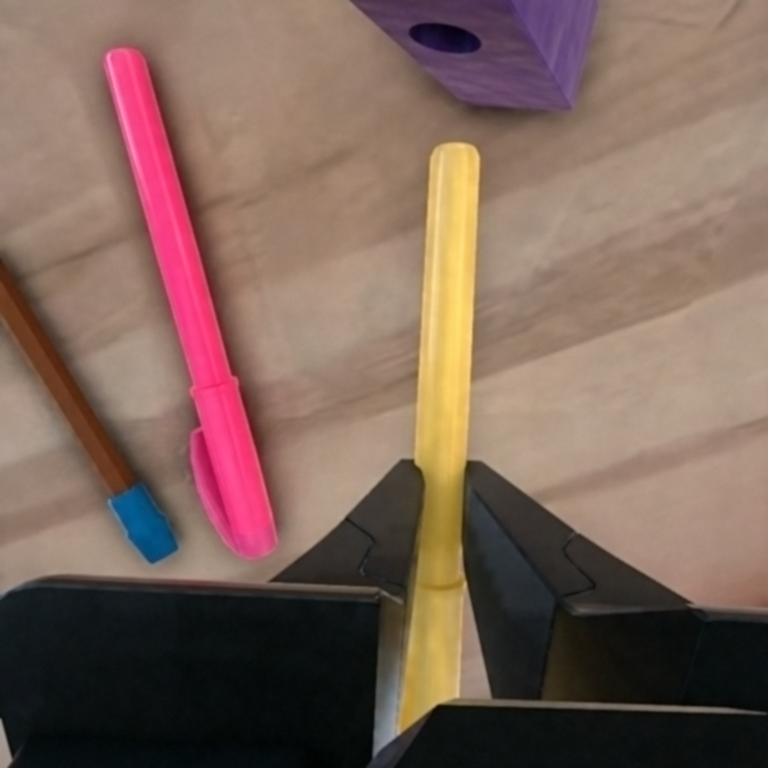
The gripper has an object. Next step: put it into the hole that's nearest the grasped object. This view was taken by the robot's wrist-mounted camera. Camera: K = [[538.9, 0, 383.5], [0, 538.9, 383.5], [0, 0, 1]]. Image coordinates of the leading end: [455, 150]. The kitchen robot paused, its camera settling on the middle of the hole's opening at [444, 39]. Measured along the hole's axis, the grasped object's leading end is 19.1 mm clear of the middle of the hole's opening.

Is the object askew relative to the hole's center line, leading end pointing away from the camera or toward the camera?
away
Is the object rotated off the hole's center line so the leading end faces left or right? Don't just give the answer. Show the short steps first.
Leading end at [455, 150]
50 mm back along its center line: [442, 415]
If it were straight, that would be at [403, 402]
The difference has a component of 37.8 px right
At about 4.94 px/mm, that's 37.8 / 4.94 = 7.7 mm
Its back end leans asin(7.7 / 50) = 9° that way, so its leading end points left
=> left
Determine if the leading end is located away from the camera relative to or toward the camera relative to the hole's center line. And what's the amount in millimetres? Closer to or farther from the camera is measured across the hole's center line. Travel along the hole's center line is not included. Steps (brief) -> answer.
Leading end at [455, 150], hole at [444, 39]
Gap along the axis ≈ 19.1 mm
Pushed straight in, it lands at [478, 36]
Its miss has a component of 8.9 px toward the camera
Scale that way ≈ 2.12 px/mm
Offset = 8.9 / 2.12 = 4.2 mm
=> toward, 4.2 mm
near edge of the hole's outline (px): [446, 24]
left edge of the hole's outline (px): [408, 32]
